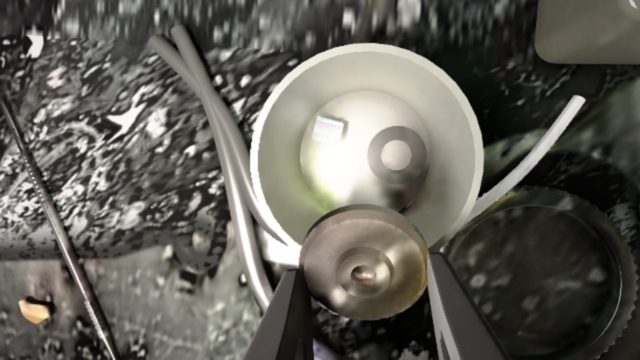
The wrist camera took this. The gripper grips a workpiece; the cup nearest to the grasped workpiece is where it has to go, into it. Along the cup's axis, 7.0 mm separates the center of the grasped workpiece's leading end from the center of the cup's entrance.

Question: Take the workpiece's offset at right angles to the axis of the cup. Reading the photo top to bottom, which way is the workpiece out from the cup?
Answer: Toward the bottom
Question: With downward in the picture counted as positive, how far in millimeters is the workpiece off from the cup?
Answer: +23 mm
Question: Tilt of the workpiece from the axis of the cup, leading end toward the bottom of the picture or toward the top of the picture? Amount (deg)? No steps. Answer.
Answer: Up, 17°
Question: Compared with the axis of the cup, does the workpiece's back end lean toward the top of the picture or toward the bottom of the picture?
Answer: Down
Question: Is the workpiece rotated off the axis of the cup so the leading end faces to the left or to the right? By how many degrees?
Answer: Left, 1°
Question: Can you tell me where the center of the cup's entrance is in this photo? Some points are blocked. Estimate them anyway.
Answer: (362, 162)
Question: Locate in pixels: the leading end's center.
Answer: (363, 259)
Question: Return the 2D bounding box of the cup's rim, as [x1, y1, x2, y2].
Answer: [257, 51, 475, 267]
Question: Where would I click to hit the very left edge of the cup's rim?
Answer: (257, 161)
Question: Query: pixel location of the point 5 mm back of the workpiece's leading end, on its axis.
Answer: (363, 271)
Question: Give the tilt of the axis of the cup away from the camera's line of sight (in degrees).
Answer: 2°
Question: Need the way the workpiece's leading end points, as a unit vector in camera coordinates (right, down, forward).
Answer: [0.10, -0.37, 0.92]
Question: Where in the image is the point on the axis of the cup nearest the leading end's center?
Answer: (362, 163)
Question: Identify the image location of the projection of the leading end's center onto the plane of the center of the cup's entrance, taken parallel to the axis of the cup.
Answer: (363, 251)
